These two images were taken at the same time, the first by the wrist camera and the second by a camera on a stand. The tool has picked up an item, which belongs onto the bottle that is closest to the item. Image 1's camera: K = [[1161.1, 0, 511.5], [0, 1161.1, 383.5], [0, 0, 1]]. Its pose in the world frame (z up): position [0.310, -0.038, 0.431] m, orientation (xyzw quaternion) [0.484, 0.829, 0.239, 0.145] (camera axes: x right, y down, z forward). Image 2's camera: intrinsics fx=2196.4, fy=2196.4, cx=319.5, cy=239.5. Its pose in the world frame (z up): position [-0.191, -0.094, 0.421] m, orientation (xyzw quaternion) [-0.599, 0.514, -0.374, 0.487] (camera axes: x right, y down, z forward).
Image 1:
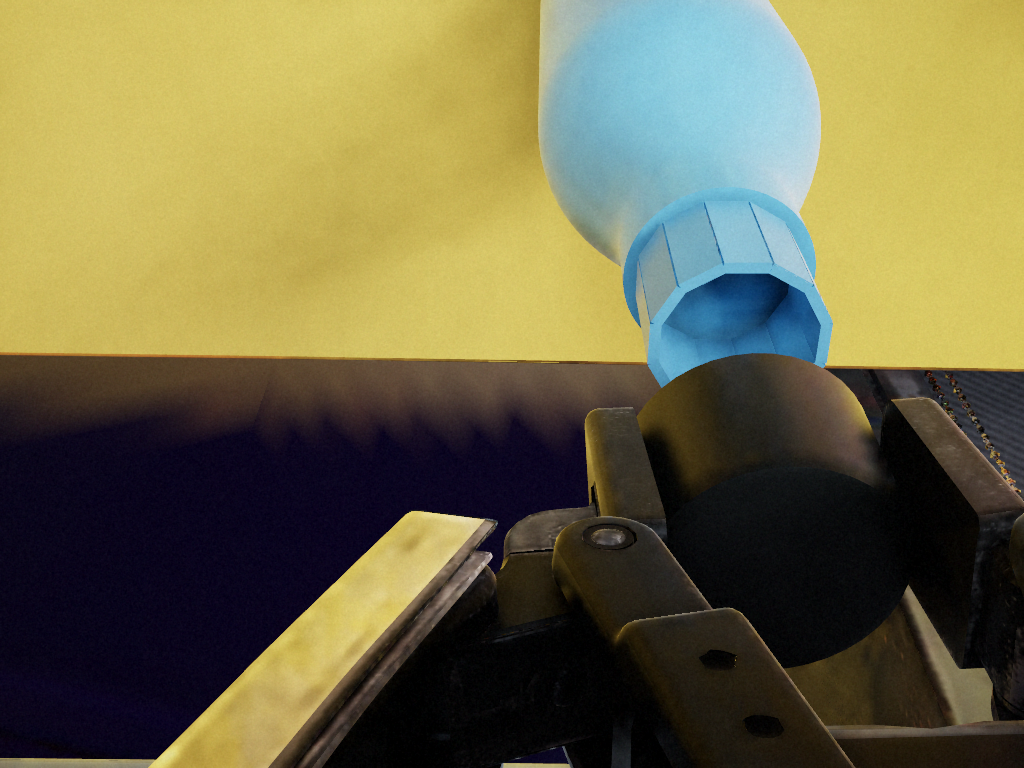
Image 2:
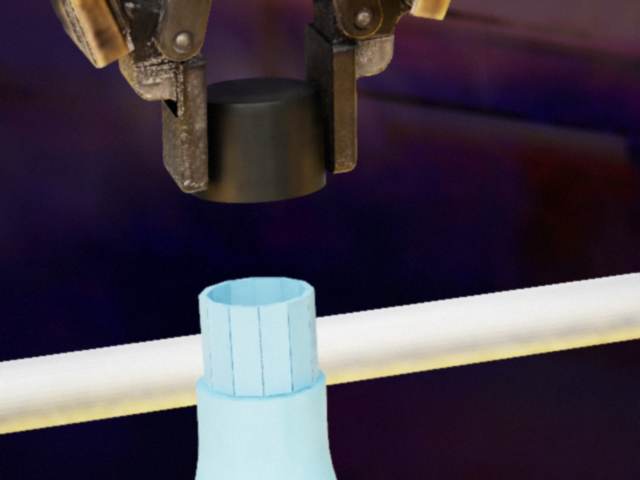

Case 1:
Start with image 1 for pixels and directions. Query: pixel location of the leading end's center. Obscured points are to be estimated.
[745, 457]

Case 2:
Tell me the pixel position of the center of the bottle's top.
[739, 344]

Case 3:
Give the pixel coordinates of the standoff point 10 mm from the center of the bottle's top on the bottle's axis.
[748, 375]

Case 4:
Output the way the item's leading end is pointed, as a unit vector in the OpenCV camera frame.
[0.00, -0.53, 0.85]

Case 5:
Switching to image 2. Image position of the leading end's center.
[258, 186]

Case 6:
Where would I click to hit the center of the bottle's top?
[256, 291]

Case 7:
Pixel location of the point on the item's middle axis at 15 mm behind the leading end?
[254, 133]

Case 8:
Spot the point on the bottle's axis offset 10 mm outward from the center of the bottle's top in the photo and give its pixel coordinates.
[254, 256]

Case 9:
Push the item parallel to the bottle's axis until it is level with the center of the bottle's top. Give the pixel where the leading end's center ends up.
[264, 287]

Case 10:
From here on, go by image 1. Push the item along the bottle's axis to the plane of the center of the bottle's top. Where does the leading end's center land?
[718, 359]

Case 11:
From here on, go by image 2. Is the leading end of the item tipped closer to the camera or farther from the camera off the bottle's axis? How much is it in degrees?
0°

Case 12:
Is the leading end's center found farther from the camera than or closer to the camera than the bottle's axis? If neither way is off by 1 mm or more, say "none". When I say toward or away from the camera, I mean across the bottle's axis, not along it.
Farther

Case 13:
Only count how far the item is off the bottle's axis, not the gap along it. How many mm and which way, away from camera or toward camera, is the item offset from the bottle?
3.8 mm away from the camera.

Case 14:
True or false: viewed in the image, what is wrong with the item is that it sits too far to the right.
True

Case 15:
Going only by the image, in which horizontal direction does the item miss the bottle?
Rightward
